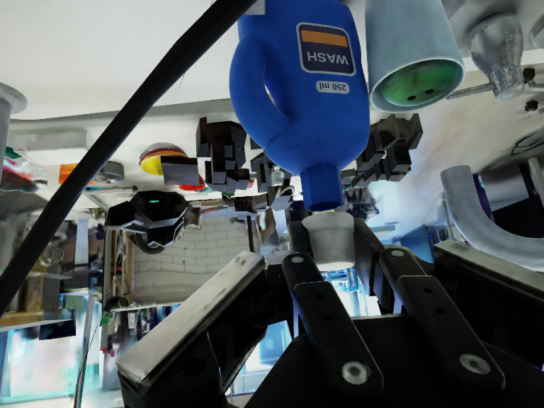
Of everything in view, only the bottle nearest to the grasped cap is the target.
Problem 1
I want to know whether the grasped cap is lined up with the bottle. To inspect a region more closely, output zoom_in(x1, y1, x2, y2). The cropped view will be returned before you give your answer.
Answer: zoom_in(270, 180, 380, 290)
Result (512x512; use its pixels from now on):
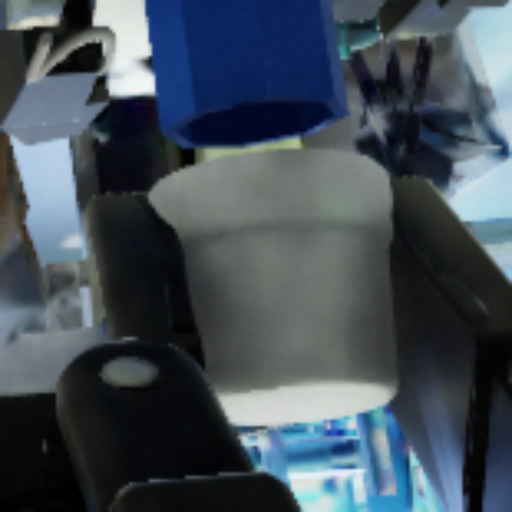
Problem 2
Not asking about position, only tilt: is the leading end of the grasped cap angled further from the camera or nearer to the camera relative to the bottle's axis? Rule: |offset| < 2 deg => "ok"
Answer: Further
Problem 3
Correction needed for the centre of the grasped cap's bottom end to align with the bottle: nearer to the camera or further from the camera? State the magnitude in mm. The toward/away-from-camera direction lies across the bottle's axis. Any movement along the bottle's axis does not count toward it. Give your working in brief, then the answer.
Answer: Leading end at [266, 189], bottle at [255, 123]
Gap along the axis ≈ 7.3 mm
Pushed straight on, it lands at [256, 123]
Its miss has a component of 0.3 px nearer to the camera
Scale that way ≈ 2.35 px/mm
Offset = 0.3 / 2.35 = 0.1 mm
Answer: 0.1 mm further
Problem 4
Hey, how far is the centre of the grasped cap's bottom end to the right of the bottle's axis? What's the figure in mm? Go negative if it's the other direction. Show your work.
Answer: Leading end at [266, 189], bottle at [255, 123]
Gap along the axis ≈ 7.3 mm
Pushed straight on, it lands at [256, 123]
Its miss has a component of 1.0 px to the right
Scale that way ≈ 9.48 px/mm
Offset = 1.0 / 9.48 = 0.1 mm
Answer: 0.1
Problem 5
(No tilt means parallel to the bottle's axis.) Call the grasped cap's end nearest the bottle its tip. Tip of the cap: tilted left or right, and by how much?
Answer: Right by 2°
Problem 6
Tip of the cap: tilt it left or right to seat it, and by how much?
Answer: Left by 2°
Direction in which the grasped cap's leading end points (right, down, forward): [-0.05, -0.93, 0.37]
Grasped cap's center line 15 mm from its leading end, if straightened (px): [286, 330]
